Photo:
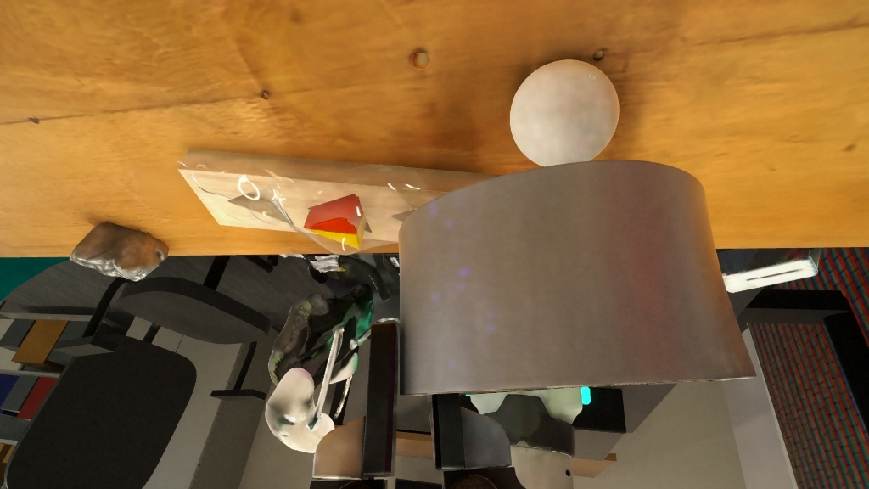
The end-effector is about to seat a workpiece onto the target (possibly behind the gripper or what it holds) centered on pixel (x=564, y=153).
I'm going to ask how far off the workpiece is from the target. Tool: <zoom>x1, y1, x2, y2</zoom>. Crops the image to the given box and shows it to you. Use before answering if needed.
<zoom>400, 0, 850, 450</zoom>
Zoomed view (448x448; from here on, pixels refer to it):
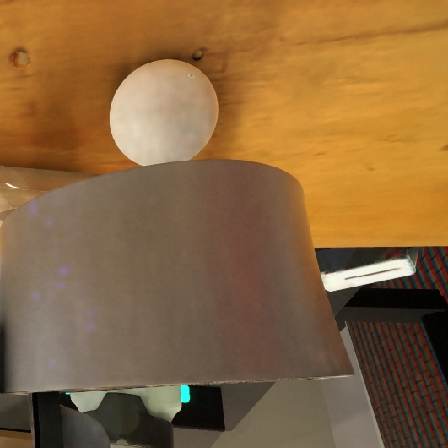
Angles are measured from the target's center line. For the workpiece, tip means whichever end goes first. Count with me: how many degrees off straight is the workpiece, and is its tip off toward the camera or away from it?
15 degrees, toward the camera.
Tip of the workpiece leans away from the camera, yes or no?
No
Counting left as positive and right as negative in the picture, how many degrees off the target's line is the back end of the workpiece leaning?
-6°
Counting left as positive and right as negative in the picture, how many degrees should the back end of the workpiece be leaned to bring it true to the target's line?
6°
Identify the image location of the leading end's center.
(140, 230)
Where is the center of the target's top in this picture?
(163, 152)
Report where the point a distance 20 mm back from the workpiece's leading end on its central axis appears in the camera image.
(148, 291)
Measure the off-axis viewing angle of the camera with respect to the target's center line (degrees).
46
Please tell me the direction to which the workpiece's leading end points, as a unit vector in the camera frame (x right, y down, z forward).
[-0.06, -0.94, 0.33]
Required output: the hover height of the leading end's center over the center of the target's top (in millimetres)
33.7
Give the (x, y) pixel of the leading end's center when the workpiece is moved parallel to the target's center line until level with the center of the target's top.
(139, 154)
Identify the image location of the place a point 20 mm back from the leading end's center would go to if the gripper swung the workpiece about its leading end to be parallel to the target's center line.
(140, 286)
